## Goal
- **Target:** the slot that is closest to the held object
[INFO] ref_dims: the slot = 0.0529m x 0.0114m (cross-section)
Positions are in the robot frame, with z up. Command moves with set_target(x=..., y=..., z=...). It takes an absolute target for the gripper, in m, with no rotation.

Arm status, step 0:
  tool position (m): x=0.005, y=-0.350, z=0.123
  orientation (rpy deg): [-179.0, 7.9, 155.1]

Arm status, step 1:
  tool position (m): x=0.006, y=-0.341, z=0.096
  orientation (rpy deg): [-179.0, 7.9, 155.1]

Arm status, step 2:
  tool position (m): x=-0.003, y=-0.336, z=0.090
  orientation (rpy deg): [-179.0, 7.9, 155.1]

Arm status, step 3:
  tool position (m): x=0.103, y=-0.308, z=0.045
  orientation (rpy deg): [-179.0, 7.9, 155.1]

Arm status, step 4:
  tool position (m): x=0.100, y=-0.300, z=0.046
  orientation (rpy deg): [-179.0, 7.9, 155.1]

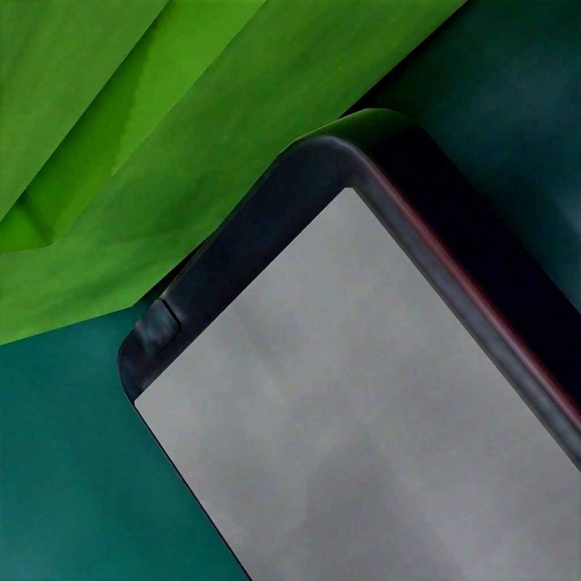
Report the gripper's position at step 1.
x=0.006, y=-0.341, z=0.096
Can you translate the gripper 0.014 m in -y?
set_target(x=0.100, y=-0.314, z=0.046)
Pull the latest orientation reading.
[-179.0, 7.9, 155.1]
